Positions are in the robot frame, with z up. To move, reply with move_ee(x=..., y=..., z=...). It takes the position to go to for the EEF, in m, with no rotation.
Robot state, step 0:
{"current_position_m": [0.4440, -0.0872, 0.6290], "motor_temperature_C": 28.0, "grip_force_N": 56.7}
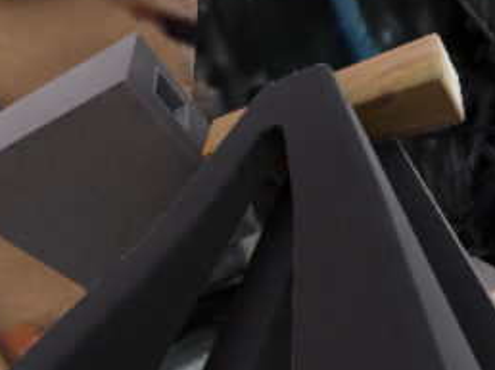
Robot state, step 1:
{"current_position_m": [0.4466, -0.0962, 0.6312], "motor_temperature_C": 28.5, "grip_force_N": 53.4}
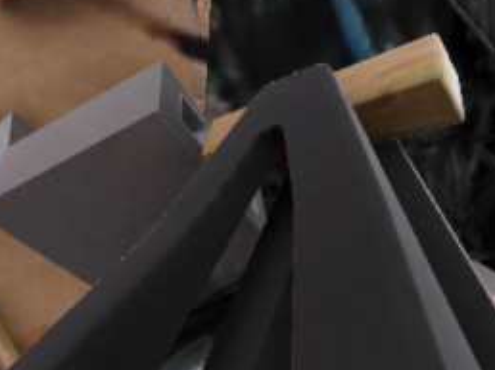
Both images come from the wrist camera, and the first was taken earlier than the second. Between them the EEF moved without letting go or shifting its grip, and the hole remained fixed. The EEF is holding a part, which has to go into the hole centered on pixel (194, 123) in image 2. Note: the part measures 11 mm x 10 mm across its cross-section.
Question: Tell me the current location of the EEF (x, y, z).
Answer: [0.4466, -0.0962, 0.6312]
